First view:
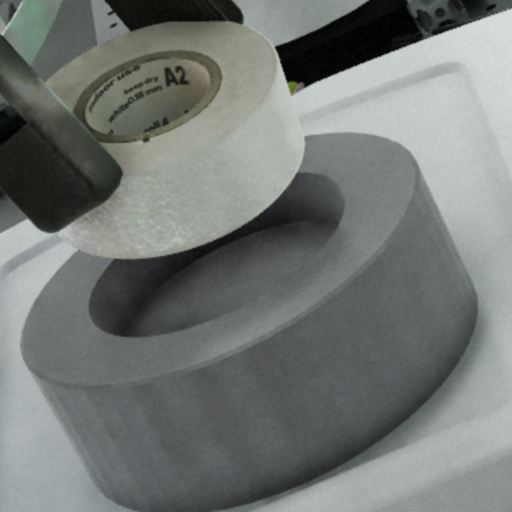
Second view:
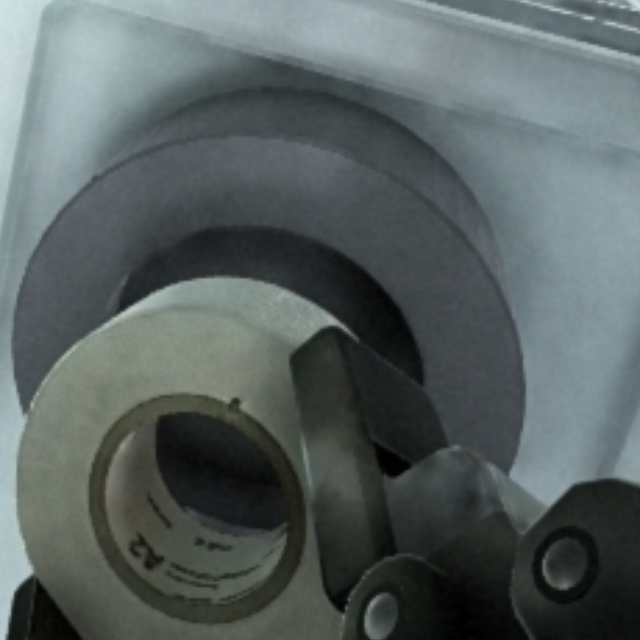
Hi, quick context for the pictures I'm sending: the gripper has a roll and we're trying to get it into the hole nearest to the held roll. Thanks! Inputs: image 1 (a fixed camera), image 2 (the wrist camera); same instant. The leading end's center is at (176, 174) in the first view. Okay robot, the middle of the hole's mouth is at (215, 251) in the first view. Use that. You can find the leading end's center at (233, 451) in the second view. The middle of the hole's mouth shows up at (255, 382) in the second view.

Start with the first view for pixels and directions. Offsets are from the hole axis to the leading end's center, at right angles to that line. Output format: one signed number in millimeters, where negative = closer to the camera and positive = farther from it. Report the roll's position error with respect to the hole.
0.9
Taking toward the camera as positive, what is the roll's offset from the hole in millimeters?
-0.9 mm
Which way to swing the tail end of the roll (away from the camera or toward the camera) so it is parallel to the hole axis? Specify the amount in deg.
Away, 11°
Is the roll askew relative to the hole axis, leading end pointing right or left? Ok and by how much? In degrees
Left, 6°
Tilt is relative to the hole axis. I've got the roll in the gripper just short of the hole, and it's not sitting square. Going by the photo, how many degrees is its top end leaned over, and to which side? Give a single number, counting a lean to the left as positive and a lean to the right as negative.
-6°
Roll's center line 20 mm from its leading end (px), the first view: (146, 95)
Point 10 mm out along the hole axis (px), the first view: (194, 212)
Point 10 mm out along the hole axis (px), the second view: (245, 414)
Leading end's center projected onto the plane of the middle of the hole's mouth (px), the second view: (254, 387)
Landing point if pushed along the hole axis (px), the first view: (215, 249)
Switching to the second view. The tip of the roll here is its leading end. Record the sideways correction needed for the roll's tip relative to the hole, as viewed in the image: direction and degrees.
Left, 8°
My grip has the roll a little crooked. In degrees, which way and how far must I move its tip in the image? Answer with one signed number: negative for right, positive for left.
8°
